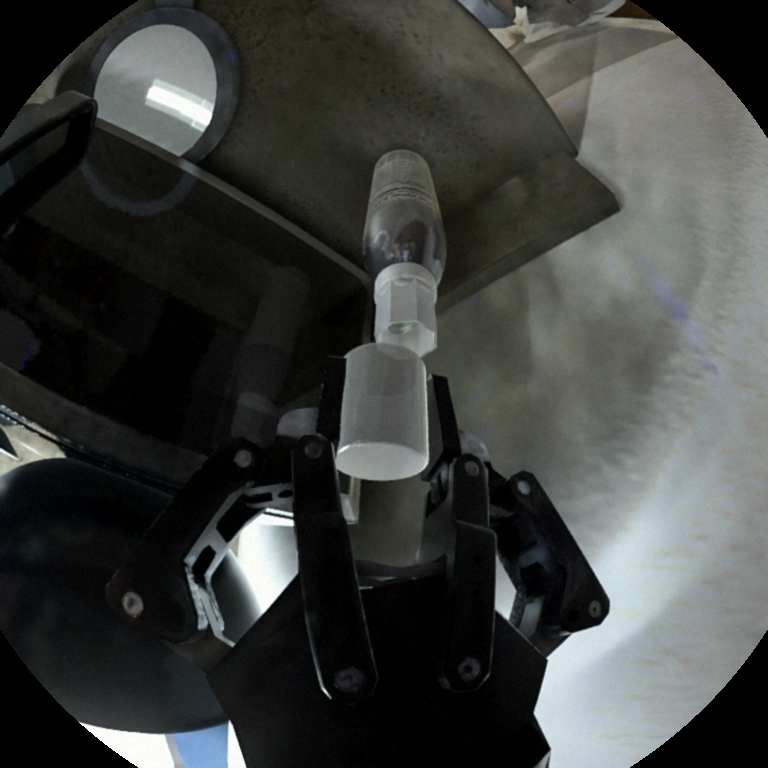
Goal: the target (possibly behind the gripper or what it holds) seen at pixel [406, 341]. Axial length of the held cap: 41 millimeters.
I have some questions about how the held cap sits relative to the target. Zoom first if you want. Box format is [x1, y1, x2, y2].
[300, 250, 550, 500]
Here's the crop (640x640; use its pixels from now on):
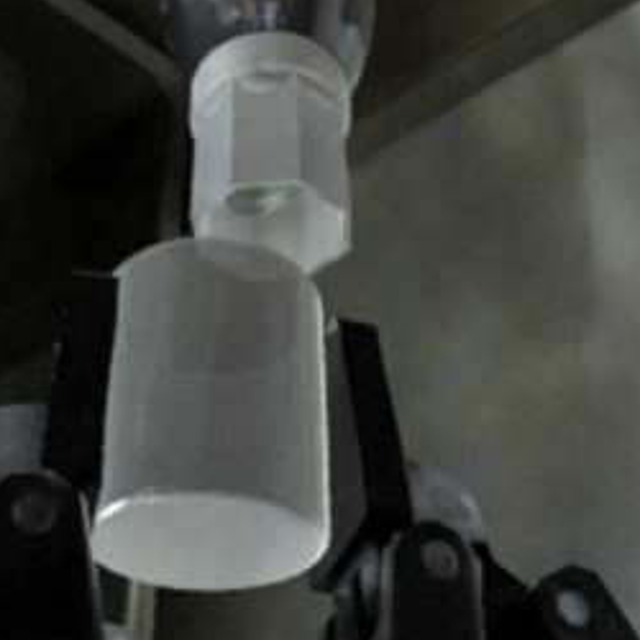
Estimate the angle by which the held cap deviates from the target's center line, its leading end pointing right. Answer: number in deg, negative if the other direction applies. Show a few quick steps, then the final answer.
Leading end at (210, 314)
30 mm back along its center line: (206, 479)
If it were straight, that would be at (204, 489)
The difference has a component of 3.2 px right
At about 7.01 px/mm, that's 3.2 / 7.01 = 0.5 mm
Its back end leans asin(0.5 / 30) = 1° that way, so its leading end points left
So: -1
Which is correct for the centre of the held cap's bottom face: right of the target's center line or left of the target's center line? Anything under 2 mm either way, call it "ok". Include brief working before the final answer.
Leading end at (210, 314), target at (272, 233)
Gap along the axis ≈ 19.5 mm
Pushed straight on, it lands at (214, 221)
Its miss has a component of 58.3 px left
Scale that way ≈ 5.64 px/mm
Offset = 58.3 / 5.64 = 10.3 mm
So: left
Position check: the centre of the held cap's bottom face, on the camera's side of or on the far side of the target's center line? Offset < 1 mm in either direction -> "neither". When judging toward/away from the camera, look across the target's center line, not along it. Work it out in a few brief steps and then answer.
Leading end at (210, 314), target at (272, 233)
Gap along the axis ≈ 19.5 mm
Pushed straight on, it lands at (214, 221)
Its miss has a component of 11.1 px towards the camera
Scale that way ≈ 3.56 px/mm
Offset = 11.1 / 3.56 = 3.1 mm
So: camera's side
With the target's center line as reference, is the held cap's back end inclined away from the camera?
no
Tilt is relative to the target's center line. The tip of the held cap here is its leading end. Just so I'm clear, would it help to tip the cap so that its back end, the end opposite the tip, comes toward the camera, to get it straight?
No
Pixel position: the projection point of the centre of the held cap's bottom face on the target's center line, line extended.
(273, 325)
